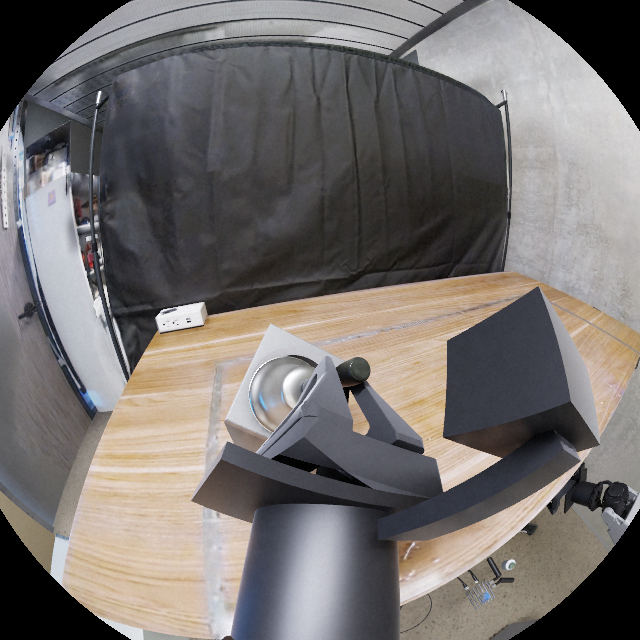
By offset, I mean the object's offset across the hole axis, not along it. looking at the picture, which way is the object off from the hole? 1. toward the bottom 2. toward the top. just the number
1

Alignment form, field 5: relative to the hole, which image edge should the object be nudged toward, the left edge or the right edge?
Right edge

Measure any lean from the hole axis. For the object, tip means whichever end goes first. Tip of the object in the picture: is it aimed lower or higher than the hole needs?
higher

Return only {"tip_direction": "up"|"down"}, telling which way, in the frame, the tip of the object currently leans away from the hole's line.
{"tip_direction": "up"}
